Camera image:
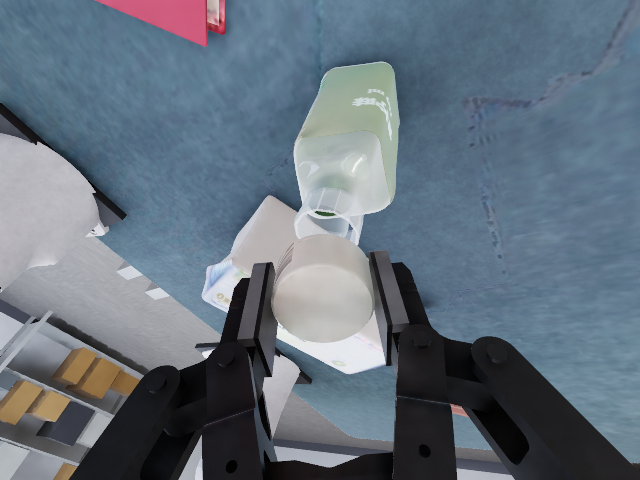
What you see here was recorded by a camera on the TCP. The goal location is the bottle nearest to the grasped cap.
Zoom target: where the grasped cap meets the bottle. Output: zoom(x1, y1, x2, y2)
zoom(220, 140, 440, 360)
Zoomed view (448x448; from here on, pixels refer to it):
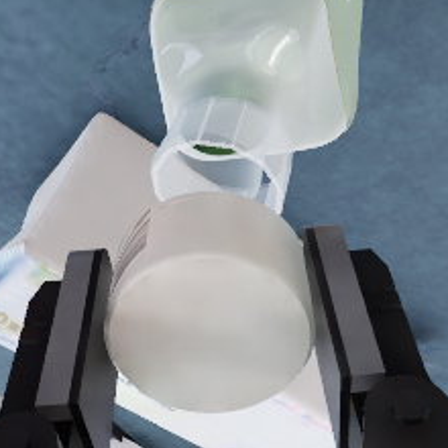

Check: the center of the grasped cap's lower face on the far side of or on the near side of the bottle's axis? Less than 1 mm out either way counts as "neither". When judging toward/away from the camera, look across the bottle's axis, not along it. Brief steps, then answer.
Leading end at (210, 274), bottle at (216, 191)
Gap along the axis ≈ 31.8 mm
Pushed straight on, it lands at (241, 167)
Its miss has a component of 30.3 px to the near side
Scale that way ≈ 2.91 px/mm
Offset = 30.3 / 2.91 = 10.4 mm
Answer: near side

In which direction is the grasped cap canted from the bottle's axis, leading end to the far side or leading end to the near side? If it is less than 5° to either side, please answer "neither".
far side

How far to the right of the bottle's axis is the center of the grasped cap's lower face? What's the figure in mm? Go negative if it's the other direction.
4.2

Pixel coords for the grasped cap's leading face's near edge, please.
(230, 193)

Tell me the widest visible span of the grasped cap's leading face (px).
191

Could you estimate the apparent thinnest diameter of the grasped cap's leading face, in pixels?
156

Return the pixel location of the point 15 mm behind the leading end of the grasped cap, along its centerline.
(209, 323)

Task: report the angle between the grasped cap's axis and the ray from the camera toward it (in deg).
36

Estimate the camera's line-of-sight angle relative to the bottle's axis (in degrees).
48

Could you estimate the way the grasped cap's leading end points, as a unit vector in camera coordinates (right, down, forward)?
[0.02, -0.50, 0.87]

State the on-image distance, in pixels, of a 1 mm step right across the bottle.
4.1
